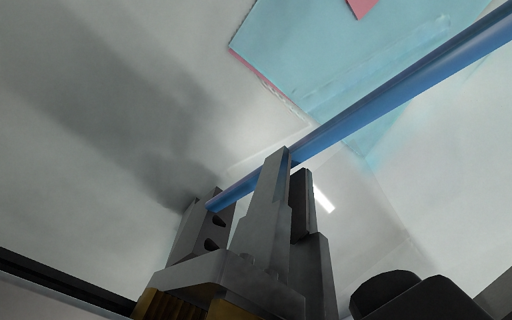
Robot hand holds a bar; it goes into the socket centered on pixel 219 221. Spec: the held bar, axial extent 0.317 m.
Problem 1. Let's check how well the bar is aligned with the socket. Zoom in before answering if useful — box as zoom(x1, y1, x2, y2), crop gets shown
zoom(180, 150, 280, 250)
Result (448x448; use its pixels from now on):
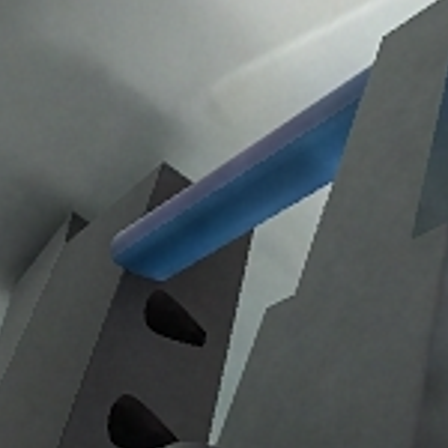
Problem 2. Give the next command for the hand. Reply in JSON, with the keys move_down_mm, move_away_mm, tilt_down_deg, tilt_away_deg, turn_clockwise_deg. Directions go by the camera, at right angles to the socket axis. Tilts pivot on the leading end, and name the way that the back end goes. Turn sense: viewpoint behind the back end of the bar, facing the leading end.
{"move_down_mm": 14.4, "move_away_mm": 1.1, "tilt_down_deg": -4, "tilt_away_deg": 6, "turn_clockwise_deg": 0}
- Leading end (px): [138, 258]
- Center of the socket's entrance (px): [175, 321]
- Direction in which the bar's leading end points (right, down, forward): [-0.69, 0.49, 0.54]
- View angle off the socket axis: 44.8°
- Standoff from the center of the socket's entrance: 2.3 mm
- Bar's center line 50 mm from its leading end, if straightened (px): [311, 125]
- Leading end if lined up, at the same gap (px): [183, 316]
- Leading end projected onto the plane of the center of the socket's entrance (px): [131, 264]
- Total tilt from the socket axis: 7.4°
